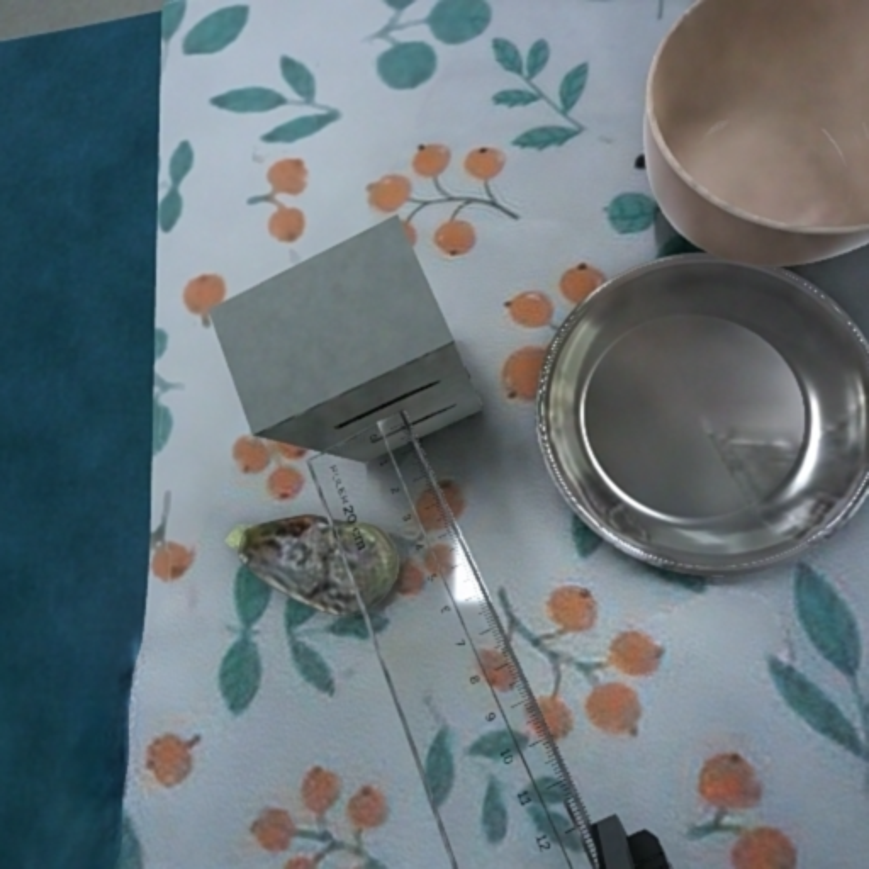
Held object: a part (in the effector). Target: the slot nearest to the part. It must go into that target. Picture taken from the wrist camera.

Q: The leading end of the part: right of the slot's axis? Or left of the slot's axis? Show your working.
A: Leading end at (354, 434), slot at (386, 404)
Gap along the axis ≈ 6.8 mm
Pushed straight in, it lands at (347, 416)
Its miss has a component of 40.8 px left
Scale that way ≈ 2.9 px/mm
Offset = 40.8 / 2.9 = 14.1 mm
Answer: Left

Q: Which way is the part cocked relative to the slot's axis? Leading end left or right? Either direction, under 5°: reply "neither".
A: neither

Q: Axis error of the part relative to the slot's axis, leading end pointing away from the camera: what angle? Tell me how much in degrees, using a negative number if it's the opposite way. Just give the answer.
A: 12

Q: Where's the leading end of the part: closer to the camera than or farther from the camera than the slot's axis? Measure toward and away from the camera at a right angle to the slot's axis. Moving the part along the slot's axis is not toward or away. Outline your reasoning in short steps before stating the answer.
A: Leading end at (354, 434), slot at (386, 404)
Gap along the axis ≈ 6.8 mm
Pushed straight in, it lands at (347, 416)
Its miss has a component of 3.9 px closer to the camera
Scale that way ≈ 0.79 px/mm
Offset = 3.9 / 0.79 = 4.9 mm
Answer: Closer
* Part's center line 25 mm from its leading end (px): (380, 499)
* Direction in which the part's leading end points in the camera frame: [-0.40, -0.83, 0.38]
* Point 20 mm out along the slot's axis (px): (407, 456)
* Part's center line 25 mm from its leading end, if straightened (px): (381, 502)
